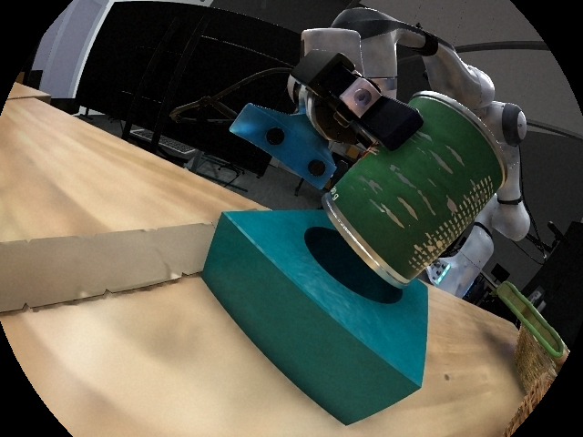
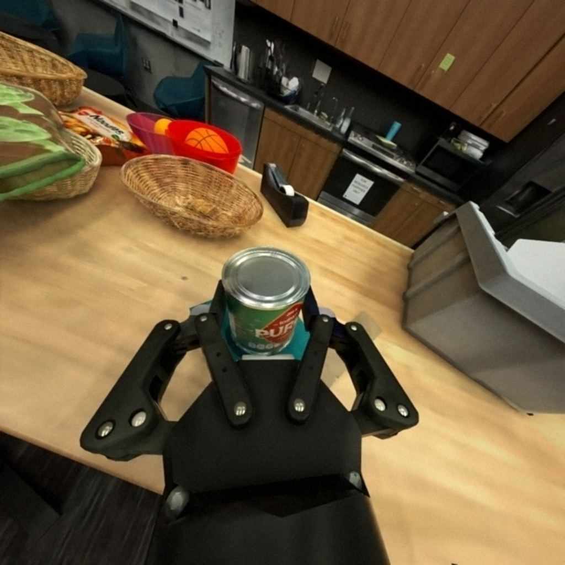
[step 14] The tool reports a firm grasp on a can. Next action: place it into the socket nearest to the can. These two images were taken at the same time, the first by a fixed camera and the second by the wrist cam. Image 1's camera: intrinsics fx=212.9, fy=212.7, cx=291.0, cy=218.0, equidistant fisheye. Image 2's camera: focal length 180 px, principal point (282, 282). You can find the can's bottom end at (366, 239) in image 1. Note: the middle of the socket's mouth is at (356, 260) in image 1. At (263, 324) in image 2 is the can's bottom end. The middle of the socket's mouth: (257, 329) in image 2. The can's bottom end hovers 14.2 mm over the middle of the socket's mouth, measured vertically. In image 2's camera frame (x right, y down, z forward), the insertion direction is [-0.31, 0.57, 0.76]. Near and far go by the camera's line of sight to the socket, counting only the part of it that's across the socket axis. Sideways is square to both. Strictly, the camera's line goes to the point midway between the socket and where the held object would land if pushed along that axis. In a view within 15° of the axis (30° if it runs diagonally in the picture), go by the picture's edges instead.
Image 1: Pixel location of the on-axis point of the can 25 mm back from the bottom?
(399, 207)
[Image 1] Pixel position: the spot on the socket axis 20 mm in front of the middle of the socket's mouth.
(375, 232)
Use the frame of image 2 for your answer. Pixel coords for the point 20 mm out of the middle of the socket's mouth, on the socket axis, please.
(260, 322)
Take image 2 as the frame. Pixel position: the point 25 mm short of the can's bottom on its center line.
(264, 310)
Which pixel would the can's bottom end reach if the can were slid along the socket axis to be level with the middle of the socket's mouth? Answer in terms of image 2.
(260, 329)
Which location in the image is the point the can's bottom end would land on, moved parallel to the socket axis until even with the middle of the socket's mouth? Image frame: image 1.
(352, 259)
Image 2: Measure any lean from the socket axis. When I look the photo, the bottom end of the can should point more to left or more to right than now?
left
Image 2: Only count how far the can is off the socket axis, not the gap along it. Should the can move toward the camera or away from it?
toward
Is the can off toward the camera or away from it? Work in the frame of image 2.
away
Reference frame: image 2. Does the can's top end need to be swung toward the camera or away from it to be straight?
The top end needs to be swung toward the camera.
